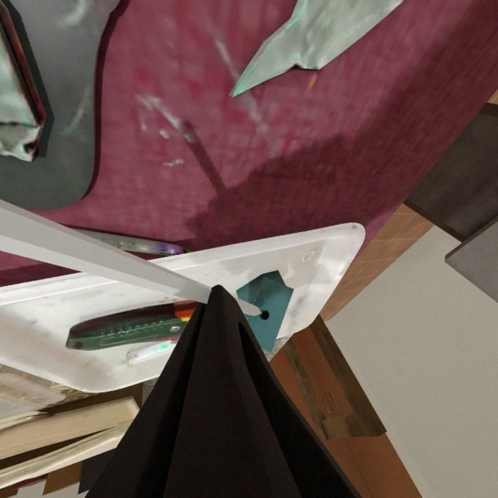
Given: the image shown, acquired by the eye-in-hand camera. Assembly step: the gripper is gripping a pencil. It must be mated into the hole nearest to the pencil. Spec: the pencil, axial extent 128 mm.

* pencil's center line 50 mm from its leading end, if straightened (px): (250, 309)
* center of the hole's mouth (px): (264, 314)
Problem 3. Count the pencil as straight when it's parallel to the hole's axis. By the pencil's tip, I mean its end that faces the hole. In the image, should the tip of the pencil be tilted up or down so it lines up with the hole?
up
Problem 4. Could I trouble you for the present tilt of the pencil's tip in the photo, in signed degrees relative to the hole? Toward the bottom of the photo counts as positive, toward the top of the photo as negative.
+3.6°
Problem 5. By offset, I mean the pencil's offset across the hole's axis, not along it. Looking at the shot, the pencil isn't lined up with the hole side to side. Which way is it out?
Left
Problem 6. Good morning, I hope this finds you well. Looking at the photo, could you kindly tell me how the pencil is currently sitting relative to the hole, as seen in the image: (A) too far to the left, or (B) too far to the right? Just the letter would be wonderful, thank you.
A
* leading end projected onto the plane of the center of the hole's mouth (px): (261, 313)
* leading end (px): (260, 312)
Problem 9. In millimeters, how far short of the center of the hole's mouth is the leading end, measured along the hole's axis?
Hard to tell from nearly end-on: about 1 to 16 mm. A side view would help.
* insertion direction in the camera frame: [0.15, 0.34, 0.93]
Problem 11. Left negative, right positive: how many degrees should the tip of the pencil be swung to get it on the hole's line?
-11.0°
